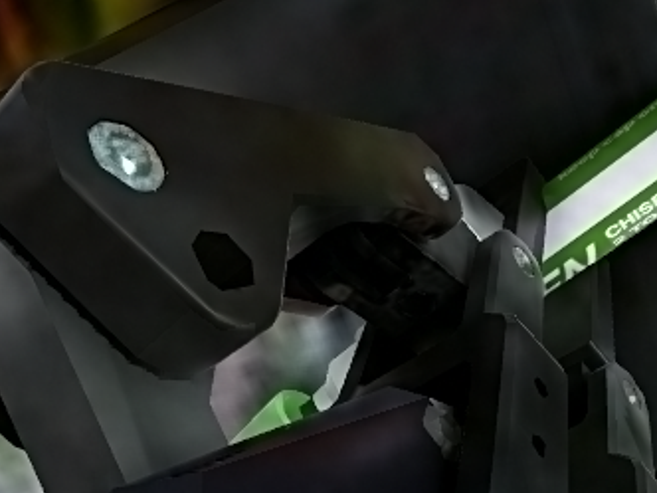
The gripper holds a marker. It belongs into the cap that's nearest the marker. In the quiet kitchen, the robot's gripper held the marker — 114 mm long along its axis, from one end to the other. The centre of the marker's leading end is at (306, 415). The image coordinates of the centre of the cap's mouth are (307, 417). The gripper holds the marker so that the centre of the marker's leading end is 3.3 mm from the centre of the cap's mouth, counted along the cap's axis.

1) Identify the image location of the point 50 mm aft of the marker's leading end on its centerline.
(486, 282)
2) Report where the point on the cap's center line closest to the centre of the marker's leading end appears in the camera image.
(316, 408)
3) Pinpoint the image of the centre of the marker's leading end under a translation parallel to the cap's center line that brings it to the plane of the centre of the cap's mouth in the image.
(297, 424)
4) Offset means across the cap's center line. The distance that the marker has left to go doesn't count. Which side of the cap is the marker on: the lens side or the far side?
the lens side
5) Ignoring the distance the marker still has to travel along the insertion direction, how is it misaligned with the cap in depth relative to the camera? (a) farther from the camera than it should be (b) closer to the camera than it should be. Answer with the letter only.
b
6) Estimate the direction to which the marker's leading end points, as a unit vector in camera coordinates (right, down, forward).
[-0.78, 0.56, 0.29]
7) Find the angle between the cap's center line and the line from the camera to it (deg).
60°
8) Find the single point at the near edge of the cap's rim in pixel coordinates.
(296, 429)
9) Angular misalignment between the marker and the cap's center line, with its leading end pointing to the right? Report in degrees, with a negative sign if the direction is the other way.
-9
